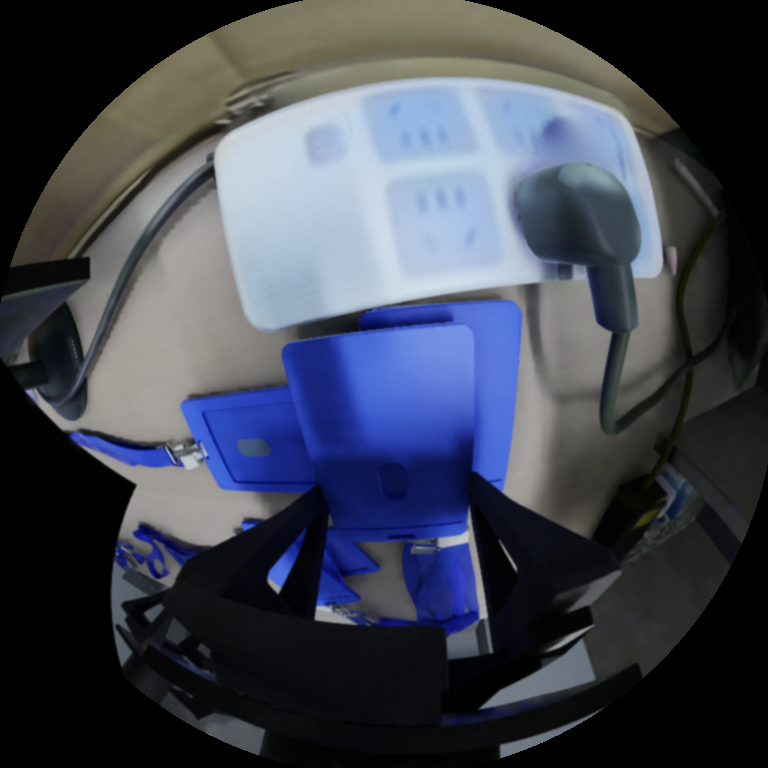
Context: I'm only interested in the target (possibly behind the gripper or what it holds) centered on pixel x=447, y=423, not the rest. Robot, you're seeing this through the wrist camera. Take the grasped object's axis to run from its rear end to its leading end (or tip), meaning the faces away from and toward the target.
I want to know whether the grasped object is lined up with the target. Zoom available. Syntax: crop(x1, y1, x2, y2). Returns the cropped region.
crop(120, 160, 560, 600)
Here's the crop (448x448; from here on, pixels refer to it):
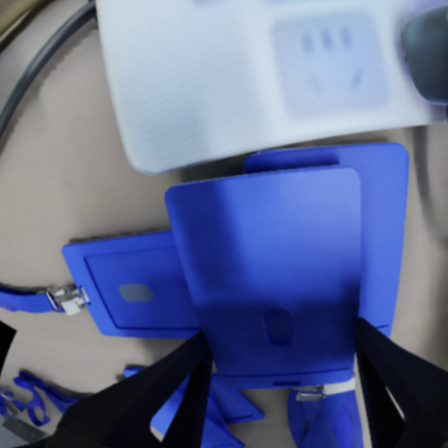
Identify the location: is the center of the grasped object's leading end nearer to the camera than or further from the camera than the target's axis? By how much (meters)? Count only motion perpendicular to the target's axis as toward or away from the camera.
0.0026 m further
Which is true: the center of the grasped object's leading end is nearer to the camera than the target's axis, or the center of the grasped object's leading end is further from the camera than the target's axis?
further
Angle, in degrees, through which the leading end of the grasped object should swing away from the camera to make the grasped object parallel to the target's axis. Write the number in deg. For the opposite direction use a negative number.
-1
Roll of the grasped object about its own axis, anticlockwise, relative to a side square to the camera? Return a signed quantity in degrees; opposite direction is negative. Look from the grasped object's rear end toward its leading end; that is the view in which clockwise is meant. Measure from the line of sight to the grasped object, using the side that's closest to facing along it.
8
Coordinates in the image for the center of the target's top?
(333, 268)
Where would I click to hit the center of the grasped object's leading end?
(276, 304)
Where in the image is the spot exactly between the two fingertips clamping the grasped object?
(280, 336)
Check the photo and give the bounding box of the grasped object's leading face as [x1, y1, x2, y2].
[166, 163, 357, 383]
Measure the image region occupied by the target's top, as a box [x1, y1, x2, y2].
[240, 141, 407, 355]
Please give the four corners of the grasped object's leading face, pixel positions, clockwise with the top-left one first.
(166, 185), (357, 163), (350, 375), (225, 383)
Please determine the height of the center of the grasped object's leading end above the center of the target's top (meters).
0.0169
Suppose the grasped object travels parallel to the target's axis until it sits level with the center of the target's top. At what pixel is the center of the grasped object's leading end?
(276, 282)
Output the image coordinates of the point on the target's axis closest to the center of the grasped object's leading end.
(340, 288)
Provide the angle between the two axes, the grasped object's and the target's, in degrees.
1
